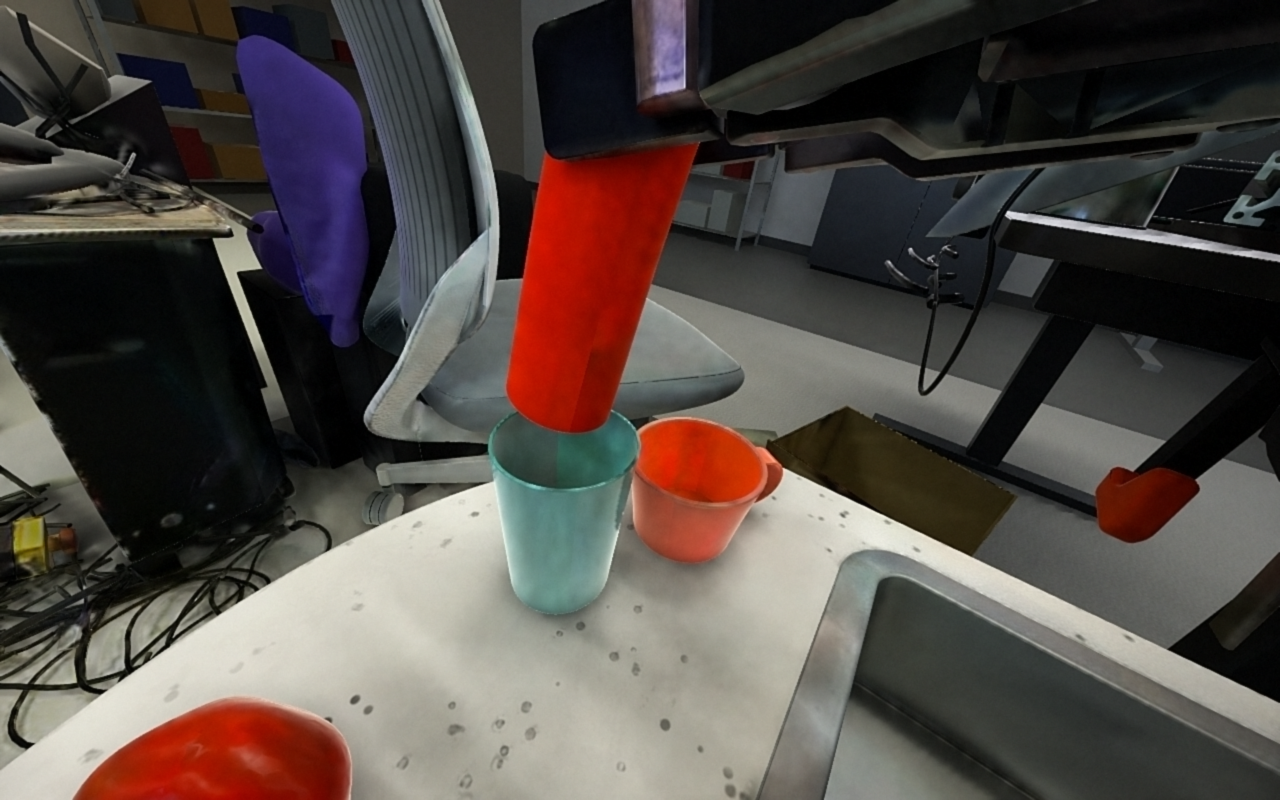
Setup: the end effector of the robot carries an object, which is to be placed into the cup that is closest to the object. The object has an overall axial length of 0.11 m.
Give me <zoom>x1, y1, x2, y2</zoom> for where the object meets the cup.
<zoom>350, 20, 930, 600</zoom>
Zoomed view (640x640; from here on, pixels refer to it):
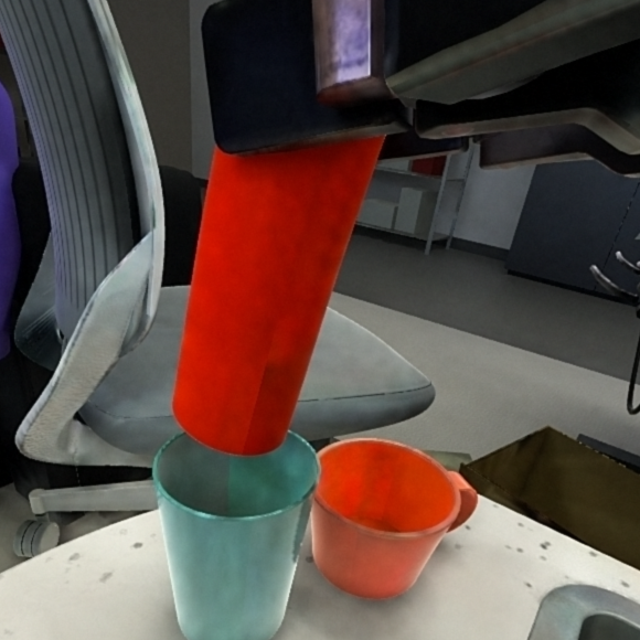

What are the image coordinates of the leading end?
[230, 419]

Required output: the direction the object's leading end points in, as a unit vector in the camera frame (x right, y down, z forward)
[-0.37, 0.79, 0.50]

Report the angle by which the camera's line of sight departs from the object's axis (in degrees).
56°

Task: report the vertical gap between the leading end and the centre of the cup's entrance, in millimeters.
9.9 mm

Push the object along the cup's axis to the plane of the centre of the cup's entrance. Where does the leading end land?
[229, 447]

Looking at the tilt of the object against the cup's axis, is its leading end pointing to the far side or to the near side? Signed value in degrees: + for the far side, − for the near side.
3

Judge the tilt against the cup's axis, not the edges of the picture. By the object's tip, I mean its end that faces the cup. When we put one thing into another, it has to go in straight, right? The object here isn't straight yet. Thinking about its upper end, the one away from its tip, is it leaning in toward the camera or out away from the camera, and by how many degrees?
In toward the camera, 3 degrees.

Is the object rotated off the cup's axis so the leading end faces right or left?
Left

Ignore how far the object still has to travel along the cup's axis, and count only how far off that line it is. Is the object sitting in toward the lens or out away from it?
out

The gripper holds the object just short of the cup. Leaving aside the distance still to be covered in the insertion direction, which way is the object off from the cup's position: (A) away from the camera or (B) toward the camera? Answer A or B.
A
